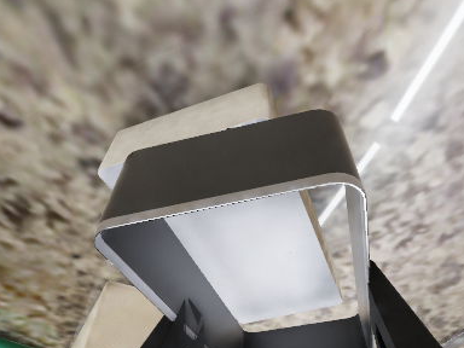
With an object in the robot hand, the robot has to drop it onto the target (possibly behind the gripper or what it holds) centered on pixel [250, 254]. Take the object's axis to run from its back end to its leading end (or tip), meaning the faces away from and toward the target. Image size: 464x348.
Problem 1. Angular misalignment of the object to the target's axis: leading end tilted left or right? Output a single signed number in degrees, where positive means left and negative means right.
0

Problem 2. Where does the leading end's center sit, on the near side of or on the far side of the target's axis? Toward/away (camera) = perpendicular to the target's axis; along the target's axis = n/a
near side

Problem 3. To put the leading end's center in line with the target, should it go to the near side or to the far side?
far side

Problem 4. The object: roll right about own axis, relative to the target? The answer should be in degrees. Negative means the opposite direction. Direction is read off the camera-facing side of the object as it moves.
5

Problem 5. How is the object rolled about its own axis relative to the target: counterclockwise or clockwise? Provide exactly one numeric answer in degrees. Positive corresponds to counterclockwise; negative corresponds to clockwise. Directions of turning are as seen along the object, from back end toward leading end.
-5

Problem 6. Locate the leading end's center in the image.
[275, 259]

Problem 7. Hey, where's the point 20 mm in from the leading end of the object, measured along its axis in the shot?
[278, 317]

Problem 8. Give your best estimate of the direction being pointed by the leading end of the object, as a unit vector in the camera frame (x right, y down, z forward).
[-0.06, -0.70, 0.71]

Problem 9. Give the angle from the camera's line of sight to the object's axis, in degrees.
55°

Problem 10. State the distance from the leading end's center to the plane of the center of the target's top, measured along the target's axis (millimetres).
6.9 mm

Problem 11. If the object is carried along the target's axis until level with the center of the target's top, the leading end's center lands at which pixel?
[274, 243]

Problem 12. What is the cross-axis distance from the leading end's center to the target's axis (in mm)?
10.3 mm
